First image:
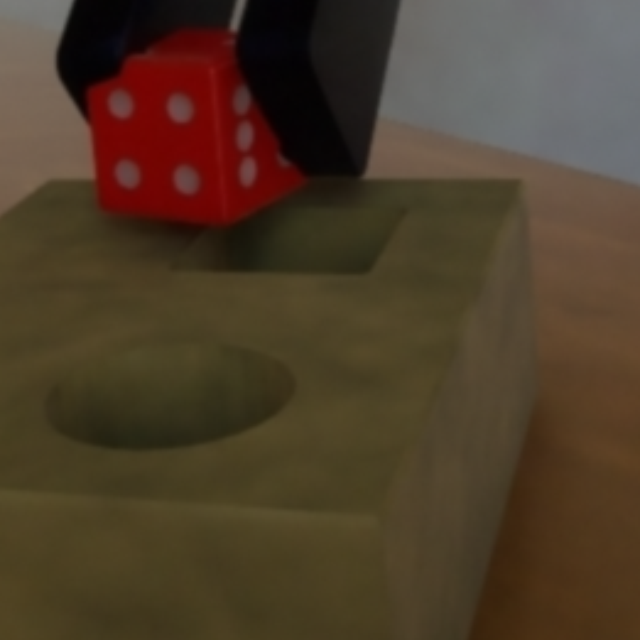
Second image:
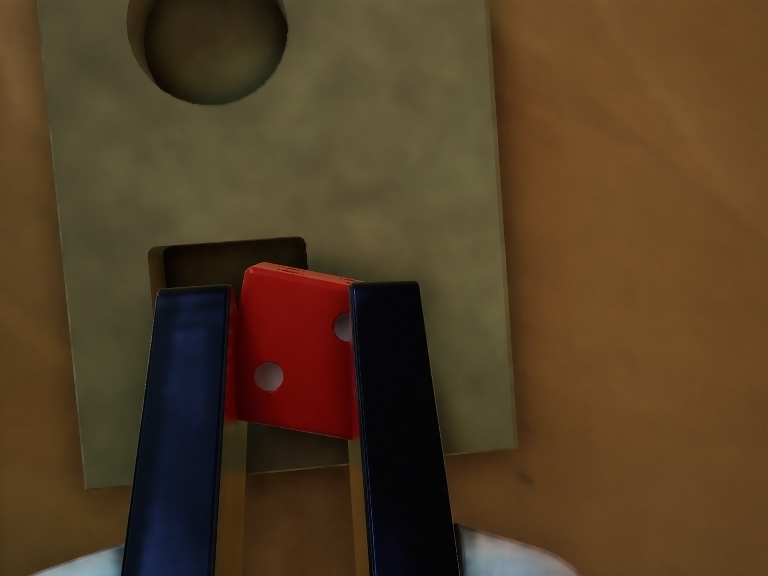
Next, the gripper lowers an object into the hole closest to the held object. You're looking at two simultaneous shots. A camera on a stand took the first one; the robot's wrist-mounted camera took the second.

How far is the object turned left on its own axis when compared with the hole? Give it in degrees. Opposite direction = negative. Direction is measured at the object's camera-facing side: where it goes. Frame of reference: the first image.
15.6

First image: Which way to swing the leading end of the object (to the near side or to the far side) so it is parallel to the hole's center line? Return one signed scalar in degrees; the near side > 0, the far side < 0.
-0.5

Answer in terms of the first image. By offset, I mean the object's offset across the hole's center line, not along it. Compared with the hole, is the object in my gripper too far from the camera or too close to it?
It's too far from the camera.

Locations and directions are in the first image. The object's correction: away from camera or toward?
Toward the camera.

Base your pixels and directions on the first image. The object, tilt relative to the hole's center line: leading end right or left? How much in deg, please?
0.6° left

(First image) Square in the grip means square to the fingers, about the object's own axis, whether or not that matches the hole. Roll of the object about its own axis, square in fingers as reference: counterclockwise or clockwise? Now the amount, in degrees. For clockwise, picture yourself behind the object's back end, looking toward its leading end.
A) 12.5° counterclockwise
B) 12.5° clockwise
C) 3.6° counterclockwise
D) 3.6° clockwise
B
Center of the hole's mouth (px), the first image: [291, 238]
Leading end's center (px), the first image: [205, 198]
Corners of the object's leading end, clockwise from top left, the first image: [95, 213], [184, 171], [312, 183], [228, 229]
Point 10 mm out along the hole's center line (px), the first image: [282, 137]
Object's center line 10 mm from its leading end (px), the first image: [196, 99]
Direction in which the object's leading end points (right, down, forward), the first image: [0.09, 0.98, 0.19]
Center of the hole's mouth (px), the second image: [233, 319]
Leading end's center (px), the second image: [310, 336]
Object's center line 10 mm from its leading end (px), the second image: [309, 348]
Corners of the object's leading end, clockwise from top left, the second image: [258, 260], [386, 285], [361, 411], [234, 388]
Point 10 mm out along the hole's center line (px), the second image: [223, 327]
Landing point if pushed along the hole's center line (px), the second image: [311, 333]
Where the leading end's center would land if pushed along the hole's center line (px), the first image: [208, 228]

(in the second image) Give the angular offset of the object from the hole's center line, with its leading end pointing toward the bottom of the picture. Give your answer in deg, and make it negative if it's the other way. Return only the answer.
-0.7
